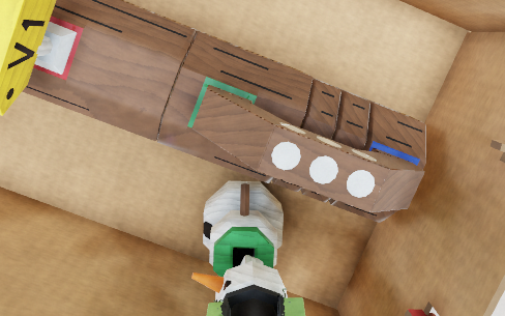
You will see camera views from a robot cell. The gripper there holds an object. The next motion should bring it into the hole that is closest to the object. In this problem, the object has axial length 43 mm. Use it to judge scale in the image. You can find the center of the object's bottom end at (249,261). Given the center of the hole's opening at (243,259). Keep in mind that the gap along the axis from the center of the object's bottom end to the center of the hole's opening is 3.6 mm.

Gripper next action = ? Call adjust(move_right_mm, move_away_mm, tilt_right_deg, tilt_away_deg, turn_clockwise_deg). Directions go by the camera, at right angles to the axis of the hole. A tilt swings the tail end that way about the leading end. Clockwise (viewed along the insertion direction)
adjust(-2.5, 0.8, 0, -9, -22)
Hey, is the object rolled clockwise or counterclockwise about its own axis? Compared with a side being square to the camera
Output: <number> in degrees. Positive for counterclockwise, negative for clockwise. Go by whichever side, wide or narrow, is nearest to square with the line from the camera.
-26.4
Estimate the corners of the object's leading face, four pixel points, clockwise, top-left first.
(245,252), (260,258), (254,270), (239,265)
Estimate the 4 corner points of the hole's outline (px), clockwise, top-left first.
(231,247), (256,248), (255,271), (230,270)
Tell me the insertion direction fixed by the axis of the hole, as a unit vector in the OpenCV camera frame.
[-0.03, -0.16, 0.99]
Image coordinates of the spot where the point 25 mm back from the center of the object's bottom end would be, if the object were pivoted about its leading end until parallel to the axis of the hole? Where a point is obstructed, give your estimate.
(251,297)
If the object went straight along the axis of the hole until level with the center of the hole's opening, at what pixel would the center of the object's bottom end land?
(249,257)
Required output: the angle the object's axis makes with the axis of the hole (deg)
8.7°
